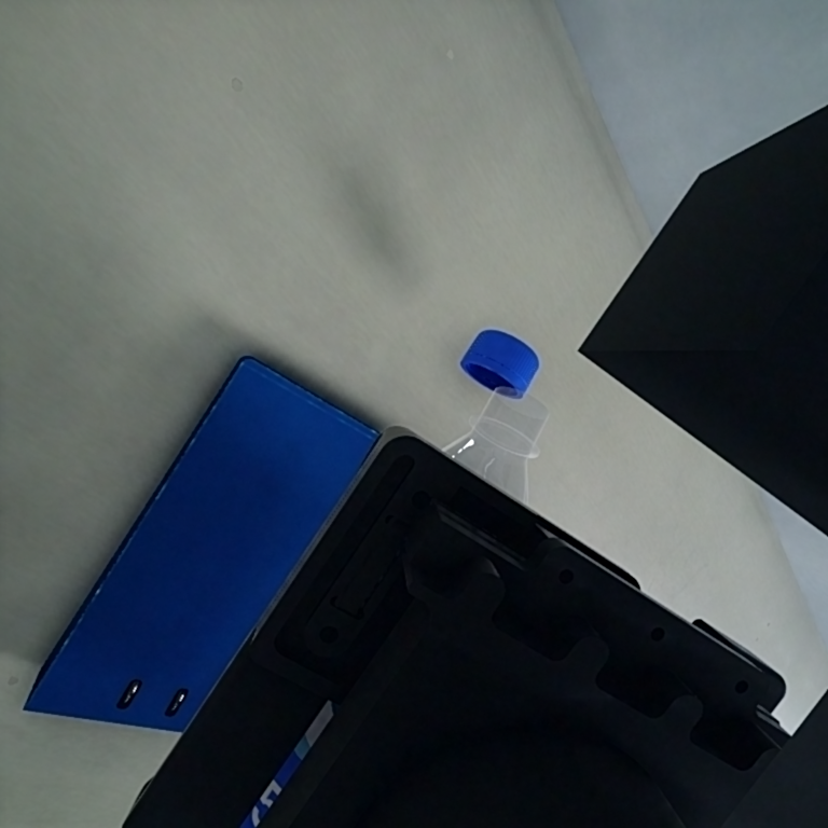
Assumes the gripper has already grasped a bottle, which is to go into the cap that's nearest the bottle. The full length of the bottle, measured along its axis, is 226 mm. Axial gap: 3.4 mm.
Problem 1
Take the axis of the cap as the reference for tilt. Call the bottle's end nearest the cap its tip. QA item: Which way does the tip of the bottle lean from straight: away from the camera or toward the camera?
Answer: The tip leans 6° away from the camera.
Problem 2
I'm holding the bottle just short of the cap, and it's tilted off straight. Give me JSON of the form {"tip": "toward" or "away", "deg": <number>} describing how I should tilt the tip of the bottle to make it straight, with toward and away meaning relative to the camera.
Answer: {"tip": "toward", "deg": 6}
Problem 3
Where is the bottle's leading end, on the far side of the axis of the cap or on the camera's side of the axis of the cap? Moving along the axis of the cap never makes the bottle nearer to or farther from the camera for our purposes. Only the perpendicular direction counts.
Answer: camera's side
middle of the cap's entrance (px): [490, 380]
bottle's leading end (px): [521, 403]
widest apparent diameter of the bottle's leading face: 60 px
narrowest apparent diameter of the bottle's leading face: 21 px
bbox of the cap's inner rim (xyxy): [465, 363, 517, 396]
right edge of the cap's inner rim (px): [517, 394]
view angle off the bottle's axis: 70°
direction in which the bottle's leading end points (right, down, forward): [0.50, -0.84, 0.21]
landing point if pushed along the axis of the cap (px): [525, 396]
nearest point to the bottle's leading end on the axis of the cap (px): [487, 386]
